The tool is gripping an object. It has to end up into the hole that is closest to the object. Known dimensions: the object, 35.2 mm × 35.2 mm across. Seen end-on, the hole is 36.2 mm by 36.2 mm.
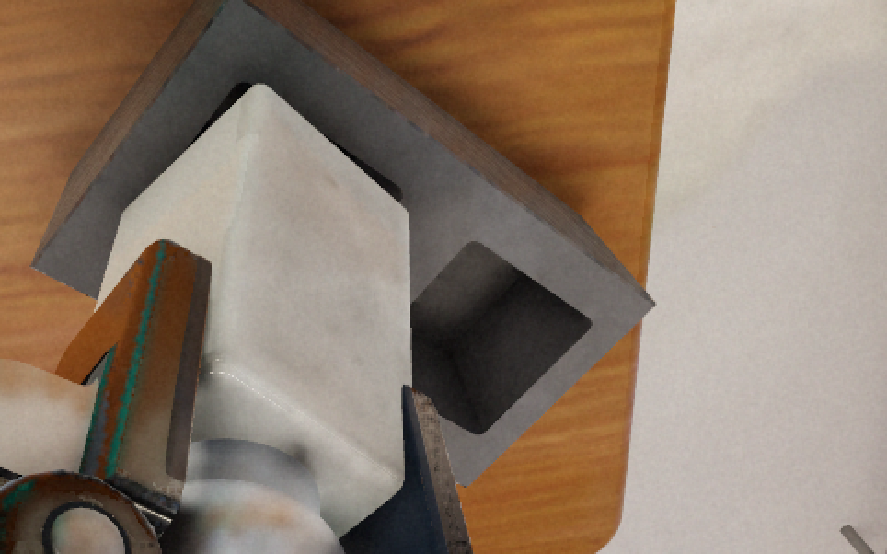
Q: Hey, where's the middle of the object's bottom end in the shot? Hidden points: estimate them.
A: [267, 214]
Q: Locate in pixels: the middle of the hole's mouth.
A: [265, 215]
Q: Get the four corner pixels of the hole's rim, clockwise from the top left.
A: [241, 77], [407, 192], [286, 331], [118, 238]
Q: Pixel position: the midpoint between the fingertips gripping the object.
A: [254, 376]
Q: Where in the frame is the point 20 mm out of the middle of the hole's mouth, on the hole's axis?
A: [270, 276]
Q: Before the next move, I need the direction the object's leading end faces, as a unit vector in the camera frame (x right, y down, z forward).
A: [-0.05, -0.50, 0.87]
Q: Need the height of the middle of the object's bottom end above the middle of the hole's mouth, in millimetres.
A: 4 mm
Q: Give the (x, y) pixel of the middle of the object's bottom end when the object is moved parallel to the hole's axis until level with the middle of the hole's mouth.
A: [266, 203]
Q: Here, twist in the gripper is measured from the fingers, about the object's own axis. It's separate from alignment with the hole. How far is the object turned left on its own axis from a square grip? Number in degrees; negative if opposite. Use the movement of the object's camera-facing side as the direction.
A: -6
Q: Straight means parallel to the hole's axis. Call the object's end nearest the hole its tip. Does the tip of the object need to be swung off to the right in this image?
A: No.
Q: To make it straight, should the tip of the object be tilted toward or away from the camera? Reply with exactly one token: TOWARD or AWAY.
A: AWAY
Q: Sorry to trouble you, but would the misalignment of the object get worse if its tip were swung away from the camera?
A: No
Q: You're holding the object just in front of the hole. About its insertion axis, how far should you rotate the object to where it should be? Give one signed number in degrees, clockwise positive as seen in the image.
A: -6°
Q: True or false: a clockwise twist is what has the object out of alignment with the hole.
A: True
